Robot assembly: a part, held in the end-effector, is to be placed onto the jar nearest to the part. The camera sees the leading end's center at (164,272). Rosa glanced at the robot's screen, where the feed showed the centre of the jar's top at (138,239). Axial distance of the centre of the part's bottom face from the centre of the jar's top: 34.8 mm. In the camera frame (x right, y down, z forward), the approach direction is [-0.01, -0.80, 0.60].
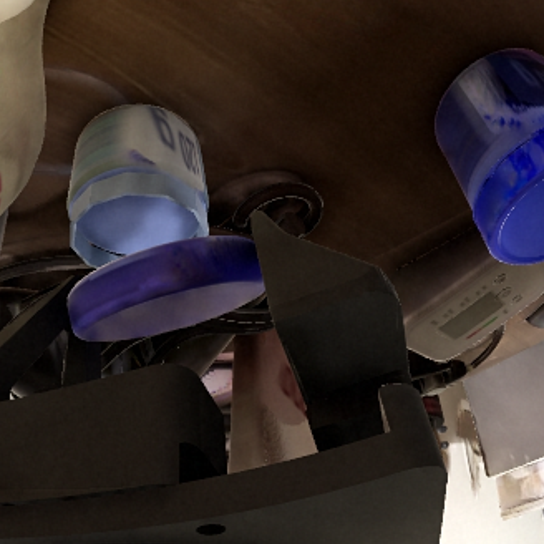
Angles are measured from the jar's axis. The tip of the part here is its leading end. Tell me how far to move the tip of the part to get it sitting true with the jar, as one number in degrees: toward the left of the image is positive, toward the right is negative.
-13°
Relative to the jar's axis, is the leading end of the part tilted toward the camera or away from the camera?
Toward
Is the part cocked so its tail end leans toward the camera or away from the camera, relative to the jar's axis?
Away
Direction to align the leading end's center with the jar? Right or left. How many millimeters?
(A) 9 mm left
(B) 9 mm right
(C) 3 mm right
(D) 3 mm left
A
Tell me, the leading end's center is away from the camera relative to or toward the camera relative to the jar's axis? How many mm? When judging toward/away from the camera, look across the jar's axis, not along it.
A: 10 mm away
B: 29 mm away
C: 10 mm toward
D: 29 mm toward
D
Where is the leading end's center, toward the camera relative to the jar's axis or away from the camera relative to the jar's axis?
Toward
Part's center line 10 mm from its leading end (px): (173,304)
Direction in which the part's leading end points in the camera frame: [-0.23, -0.92, 0.32]
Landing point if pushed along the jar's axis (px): (161,187)
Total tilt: 22°
